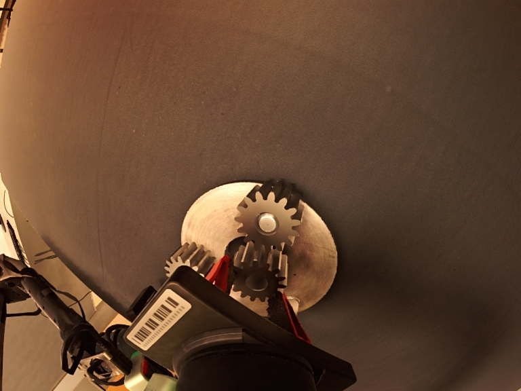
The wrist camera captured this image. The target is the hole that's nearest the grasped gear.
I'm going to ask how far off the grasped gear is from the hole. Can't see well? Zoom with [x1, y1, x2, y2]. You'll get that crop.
[180, 200, 340, 360]
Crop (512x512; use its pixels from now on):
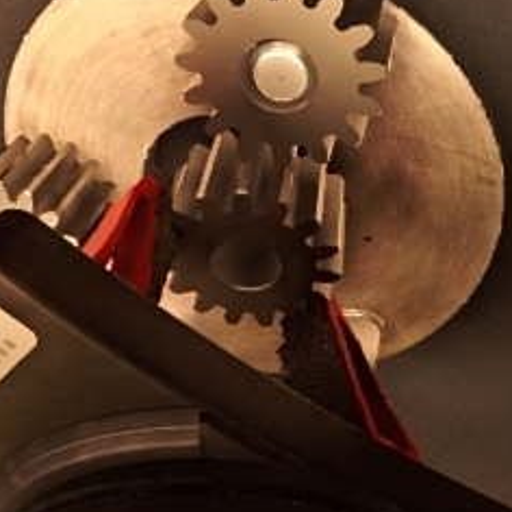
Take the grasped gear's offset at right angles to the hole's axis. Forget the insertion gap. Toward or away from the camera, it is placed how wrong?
Too much toward the camera
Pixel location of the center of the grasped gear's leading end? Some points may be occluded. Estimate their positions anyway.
(260, 195)
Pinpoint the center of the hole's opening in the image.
(233, 199)
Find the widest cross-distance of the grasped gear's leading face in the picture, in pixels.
170
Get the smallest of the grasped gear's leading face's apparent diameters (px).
131
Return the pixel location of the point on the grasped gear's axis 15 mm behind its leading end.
(251, 235)
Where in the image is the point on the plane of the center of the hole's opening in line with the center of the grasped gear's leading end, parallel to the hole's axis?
(265, 184)
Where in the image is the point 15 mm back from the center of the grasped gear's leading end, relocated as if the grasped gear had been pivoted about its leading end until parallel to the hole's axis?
(244, 232)
